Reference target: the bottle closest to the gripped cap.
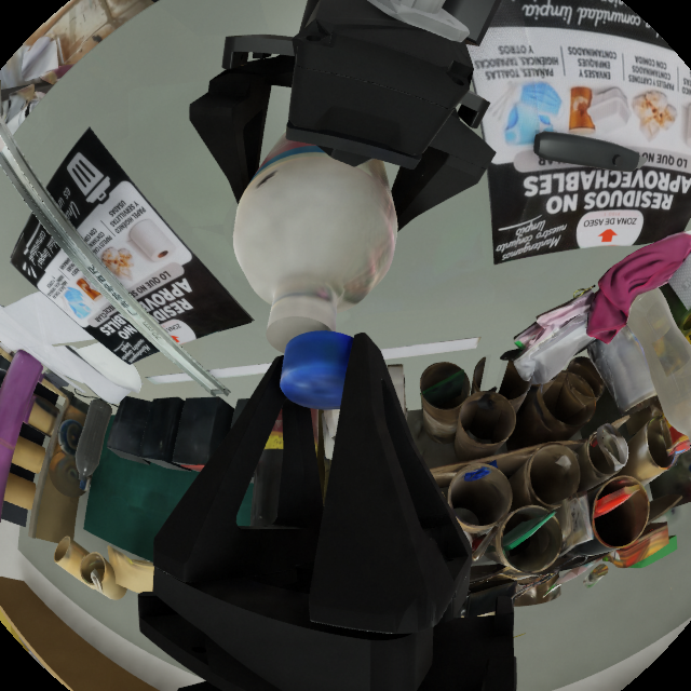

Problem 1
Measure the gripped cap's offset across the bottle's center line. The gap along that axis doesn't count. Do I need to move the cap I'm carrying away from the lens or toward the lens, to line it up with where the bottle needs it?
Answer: I need to move it toward the lens.
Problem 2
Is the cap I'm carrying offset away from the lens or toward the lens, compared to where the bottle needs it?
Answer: It's offset away from the lens.
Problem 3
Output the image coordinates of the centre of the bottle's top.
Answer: (300, 338)
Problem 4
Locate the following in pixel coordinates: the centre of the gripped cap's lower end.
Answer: (325, 355)
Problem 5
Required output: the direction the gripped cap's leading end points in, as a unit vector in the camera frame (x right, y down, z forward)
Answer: [0.02, -0.83, 0.55]
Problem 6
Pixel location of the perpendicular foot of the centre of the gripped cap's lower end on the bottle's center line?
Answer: (299, 349)
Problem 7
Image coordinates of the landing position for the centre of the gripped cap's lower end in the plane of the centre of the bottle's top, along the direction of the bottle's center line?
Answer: (326, 344)
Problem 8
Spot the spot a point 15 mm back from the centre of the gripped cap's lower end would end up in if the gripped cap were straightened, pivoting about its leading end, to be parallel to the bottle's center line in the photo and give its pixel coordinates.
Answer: (323, 394)
